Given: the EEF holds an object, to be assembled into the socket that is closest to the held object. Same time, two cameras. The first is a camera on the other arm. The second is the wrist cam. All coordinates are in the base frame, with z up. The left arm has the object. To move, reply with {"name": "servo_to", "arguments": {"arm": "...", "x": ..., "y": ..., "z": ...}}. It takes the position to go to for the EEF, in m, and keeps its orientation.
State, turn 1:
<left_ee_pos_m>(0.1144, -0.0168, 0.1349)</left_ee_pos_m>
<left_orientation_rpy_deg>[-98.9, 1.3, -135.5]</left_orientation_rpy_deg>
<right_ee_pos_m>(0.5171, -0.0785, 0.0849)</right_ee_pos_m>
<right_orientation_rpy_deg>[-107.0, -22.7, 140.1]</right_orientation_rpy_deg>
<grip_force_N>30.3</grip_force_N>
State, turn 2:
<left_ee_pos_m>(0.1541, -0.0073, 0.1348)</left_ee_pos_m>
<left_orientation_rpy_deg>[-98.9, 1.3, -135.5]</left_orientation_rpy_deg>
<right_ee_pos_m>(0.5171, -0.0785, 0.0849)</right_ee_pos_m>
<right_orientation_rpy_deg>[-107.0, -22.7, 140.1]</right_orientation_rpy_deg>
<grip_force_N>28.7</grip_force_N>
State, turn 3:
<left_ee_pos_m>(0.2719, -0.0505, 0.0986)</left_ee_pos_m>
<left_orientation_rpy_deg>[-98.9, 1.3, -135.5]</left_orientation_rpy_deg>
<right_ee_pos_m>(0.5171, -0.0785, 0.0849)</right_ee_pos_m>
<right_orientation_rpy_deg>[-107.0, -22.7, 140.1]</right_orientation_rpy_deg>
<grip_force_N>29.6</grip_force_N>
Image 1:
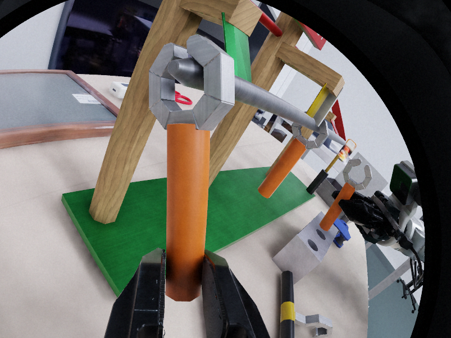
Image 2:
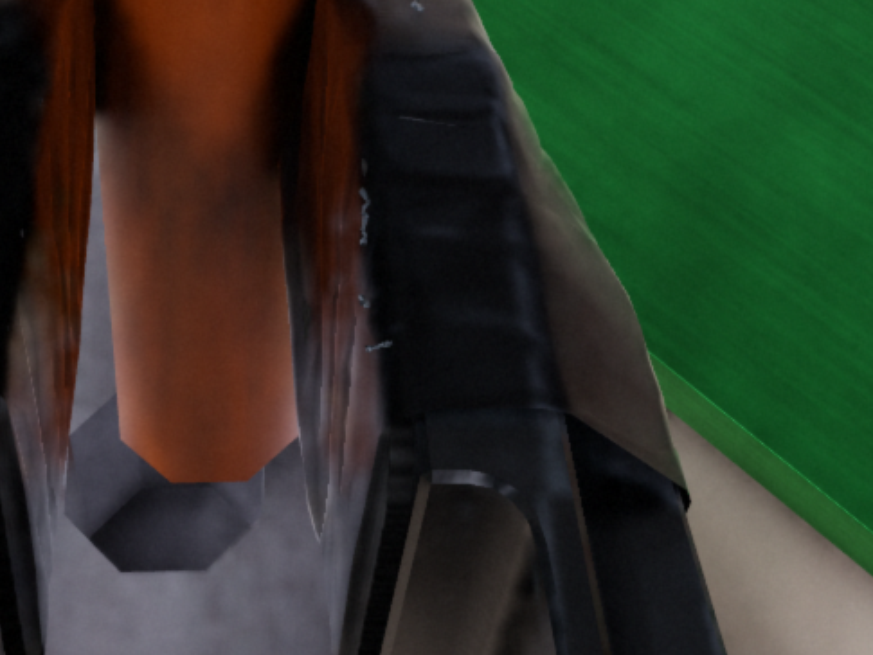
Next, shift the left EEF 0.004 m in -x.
{"name": "servo_to", "arguments": {"arm": "left", "x": 0.2679, "y": -0.0505, "z": 0.0986}}
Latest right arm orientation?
[-107.0, -22.7, 140.1]
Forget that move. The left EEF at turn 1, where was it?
(0.1144, -0.0168, 0.1349)
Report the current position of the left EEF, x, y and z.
(0.2719, -0.0505, 0.0986)
